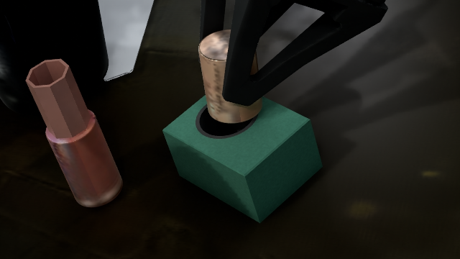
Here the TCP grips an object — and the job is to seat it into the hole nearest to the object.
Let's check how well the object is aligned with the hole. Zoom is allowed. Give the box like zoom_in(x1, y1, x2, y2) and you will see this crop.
zoom_in(190, 0, 330, 140)
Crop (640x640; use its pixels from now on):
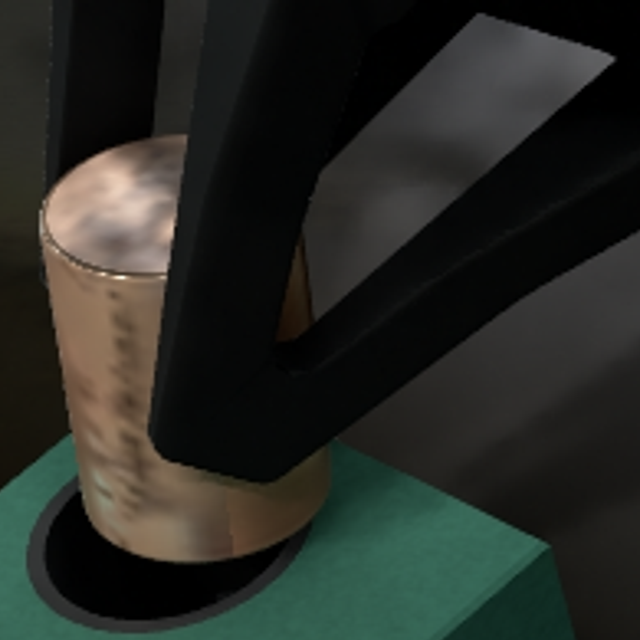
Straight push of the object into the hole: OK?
No. Tilt the object's rear end 8° to the left and 3° nearer to the camera, pivoting on its bottom. Move the object 5.1 mm to the left and 1.5 mm nearer to the camera. Then guide it straight in.
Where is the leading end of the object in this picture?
(208, 489)
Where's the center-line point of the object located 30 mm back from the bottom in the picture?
(174, 250)
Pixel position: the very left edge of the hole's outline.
(45, 570)
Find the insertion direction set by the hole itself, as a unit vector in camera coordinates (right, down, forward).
[0.24, 0.72, 0.65]
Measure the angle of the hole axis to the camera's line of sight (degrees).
50°
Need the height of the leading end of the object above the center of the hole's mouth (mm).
2.4 mm
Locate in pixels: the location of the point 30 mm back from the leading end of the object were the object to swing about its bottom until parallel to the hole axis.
(138, 268)
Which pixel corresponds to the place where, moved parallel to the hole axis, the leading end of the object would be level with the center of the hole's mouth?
(214, 506)
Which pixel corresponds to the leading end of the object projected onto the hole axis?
(164, 513)
